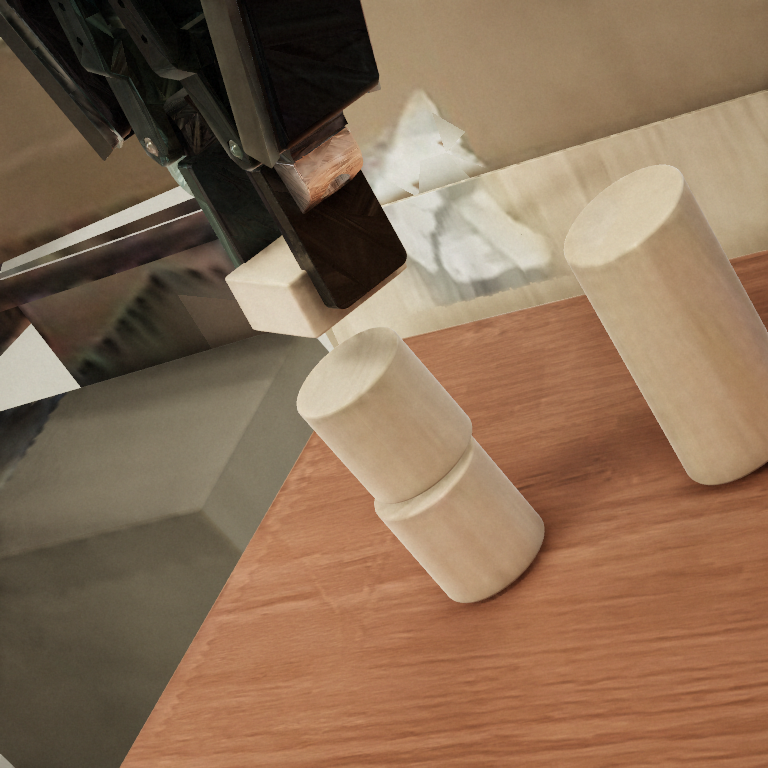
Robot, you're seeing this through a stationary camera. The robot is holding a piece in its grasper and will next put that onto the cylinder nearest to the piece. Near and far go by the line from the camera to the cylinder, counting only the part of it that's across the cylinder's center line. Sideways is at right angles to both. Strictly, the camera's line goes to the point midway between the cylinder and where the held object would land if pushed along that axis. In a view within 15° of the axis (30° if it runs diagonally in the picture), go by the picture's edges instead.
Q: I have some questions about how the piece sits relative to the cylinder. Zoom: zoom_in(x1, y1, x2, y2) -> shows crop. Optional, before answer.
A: zoom_in(210, 240, 520, 550)
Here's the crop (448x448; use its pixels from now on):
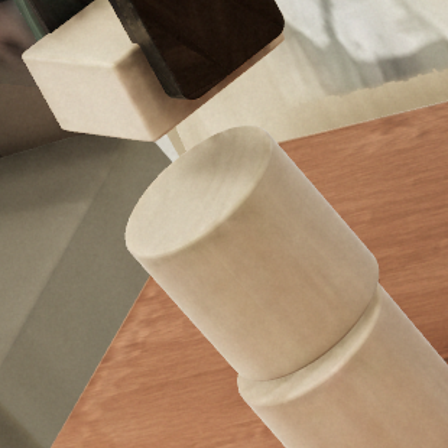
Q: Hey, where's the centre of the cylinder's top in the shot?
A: [196, 188]
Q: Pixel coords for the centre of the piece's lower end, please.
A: [175, 85]
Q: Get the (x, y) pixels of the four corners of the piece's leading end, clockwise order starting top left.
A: [60, 132], [194, 28], [292, 37], [155, 144]
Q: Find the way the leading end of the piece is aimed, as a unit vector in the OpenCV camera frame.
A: [0.46, 0.81, 0.36]
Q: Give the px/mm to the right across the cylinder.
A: 6.3
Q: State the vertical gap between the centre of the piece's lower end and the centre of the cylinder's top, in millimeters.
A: 15.3 mm
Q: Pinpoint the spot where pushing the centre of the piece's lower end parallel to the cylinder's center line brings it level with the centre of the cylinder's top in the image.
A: [233, 152]
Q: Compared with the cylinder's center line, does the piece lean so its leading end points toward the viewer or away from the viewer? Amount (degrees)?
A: Toward, 4 degrees
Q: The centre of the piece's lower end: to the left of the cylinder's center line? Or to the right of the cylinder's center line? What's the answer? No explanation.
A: Right
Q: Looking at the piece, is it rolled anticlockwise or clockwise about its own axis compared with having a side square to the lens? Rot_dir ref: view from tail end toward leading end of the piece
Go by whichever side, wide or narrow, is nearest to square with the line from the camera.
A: Anticlockwise
